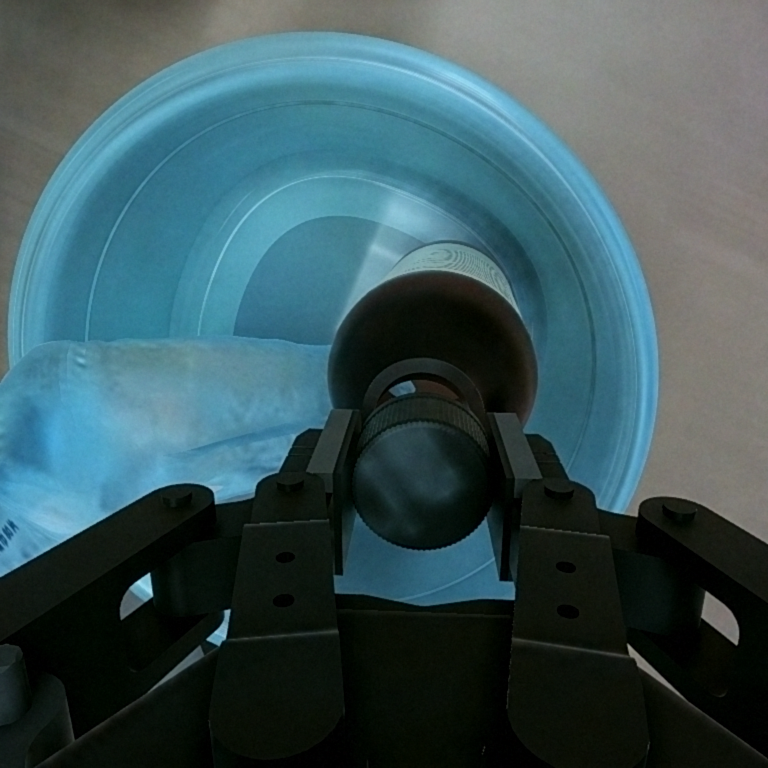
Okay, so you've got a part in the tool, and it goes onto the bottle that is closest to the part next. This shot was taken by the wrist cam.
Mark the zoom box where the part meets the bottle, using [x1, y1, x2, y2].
[280, 300, 520, 540]
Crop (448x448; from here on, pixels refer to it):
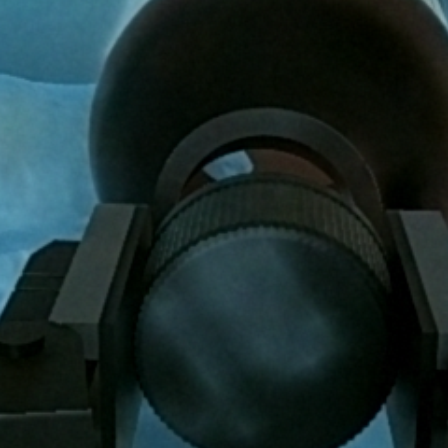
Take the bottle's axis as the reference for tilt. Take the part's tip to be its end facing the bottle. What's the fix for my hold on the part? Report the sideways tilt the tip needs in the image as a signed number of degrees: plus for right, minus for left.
4°
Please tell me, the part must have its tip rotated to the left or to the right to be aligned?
To the right.
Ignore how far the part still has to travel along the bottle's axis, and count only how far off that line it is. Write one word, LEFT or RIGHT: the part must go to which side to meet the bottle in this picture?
LEFT
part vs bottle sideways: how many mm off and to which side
1.9 mm, right
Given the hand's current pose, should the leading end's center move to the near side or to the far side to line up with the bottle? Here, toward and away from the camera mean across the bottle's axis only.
near side
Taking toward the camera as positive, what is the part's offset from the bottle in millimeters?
-1.2 mm
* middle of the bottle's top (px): (265, 221)
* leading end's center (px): (265, 290)
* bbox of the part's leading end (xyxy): [141, 170, 391, 402]
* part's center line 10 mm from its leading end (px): (265, 324)
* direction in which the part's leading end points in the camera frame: [0.06, -0.29, 0.96]
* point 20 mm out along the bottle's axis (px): (252, 276)
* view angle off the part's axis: 23 degrees
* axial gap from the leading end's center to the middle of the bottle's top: 20.7 mm
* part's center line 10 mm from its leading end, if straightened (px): (258, 324)
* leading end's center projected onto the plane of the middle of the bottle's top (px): (277, 231)
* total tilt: 4 degrees
